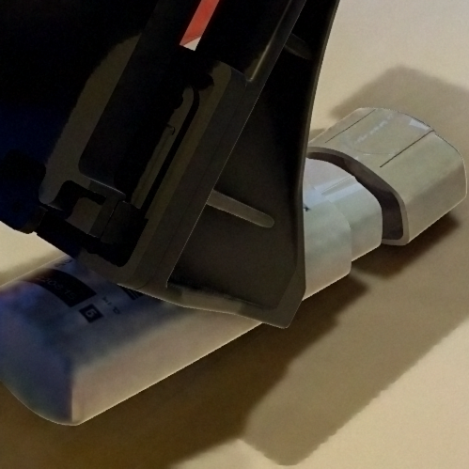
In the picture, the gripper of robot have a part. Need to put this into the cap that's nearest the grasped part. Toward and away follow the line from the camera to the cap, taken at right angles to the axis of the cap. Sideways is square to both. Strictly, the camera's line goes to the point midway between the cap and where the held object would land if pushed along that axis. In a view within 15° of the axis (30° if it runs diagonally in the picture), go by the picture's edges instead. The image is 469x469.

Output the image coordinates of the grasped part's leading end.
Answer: (331, 201)
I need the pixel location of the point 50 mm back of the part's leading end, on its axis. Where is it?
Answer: (201, 269)
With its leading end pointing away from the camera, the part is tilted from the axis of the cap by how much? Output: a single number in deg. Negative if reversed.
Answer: 8
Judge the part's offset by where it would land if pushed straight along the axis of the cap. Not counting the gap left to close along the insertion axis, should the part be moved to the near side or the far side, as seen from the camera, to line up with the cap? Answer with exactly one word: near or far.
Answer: far
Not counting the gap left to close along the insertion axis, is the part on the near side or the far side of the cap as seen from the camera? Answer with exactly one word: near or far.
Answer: near
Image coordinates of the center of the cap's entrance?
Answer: (351, 195)
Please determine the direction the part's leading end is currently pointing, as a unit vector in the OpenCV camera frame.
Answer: [0.71, -0.34, 0.62]
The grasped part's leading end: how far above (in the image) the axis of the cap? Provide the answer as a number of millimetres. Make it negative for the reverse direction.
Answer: 2.0
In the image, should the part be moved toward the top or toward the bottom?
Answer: Bottom
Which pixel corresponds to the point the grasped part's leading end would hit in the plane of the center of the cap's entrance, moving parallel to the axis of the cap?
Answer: (351, 186)
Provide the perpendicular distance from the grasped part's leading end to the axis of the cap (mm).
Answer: 3.6 mm
